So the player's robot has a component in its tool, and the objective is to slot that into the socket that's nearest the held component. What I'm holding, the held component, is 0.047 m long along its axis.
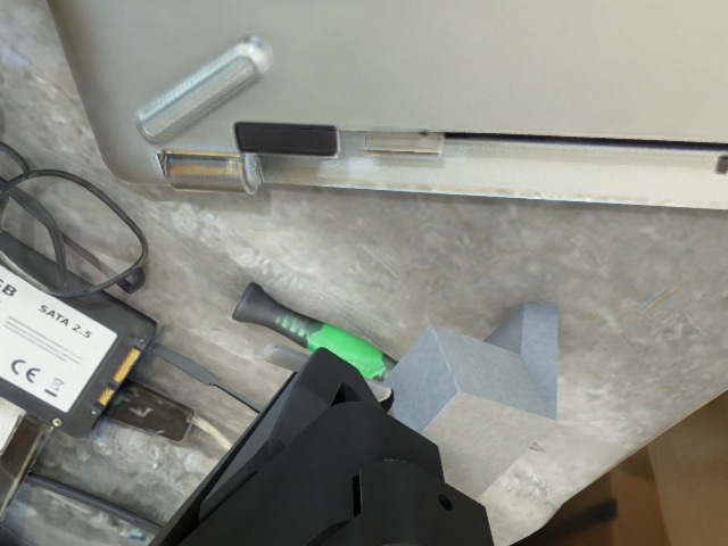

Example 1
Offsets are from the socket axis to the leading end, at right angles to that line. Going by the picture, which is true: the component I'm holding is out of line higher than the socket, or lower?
higher
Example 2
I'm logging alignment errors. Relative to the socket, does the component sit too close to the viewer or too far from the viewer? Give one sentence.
It sits too close to the viewer.
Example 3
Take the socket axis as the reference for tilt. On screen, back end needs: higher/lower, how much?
Lower, 3.0°
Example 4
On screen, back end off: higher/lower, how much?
Higher, 3.0°
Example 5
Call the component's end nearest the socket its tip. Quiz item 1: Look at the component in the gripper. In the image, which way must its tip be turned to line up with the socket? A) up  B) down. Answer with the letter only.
A
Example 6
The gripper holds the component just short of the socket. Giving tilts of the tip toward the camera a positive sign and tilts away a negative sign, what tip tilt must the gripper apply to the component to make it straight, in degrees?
+10.0°
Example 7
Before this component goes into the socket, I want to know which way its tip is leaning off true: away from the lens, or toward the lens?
Away from the lens
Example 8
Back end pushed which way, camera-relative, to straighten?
Away from the camera.
